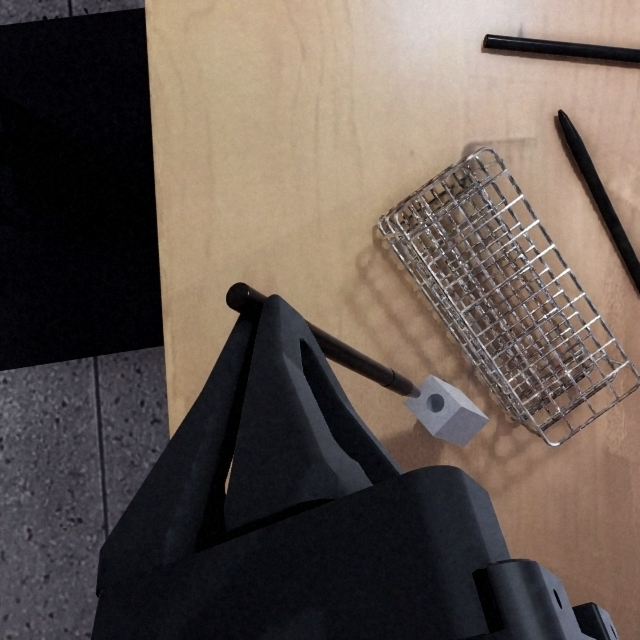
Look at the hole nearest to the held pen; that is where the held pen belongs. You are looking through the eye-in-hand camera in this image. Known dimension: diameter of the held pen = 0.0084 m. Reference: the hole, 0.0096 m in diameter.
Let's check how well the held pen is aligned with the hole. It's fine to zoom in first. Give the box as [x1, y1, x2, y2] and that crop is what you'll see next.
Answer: [370, 330, 470, 430]
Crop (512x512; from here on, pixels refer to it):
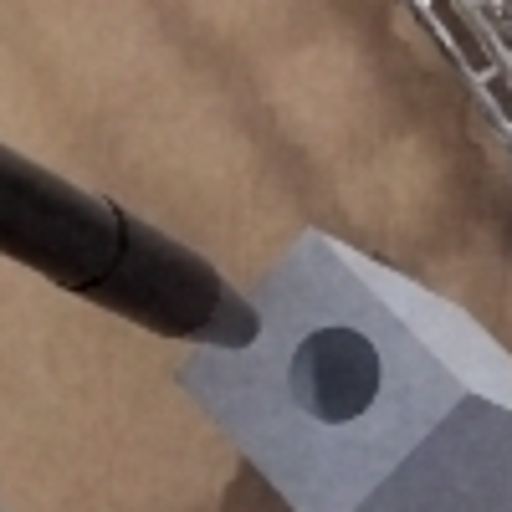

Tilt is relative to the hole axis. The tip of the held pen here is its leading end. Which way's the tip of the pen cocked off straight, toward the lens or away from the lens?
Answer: Away

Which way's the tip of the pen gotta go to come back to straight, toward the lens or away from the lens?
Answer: Toward

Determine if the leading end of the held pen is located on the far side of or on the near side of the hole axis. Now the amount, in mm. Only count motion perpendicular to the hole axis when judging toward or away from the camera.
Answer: near side, 0.4 mm

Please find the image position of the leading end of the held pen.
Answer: (251, 333)

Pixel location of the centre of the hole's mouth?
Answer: (334, 374)

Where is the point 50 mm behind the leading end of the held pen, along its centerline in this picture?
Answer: (37, 214)

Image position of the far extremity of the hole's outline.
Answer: (292, 355)

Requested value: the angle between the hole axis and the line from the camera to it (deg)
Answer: 25°

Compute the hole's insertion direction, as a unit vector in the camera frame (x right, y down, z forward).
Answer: [0.55, 0.29, 0.79]

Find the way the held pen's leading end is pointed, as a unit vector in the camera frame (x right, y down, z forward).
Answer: [0.48, 0.29, 0.83]

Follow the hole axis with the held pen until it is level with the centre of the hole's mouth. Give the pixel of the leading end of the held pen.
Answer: (338, 372)

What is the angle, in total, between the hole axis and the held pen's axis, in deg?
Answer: 5°
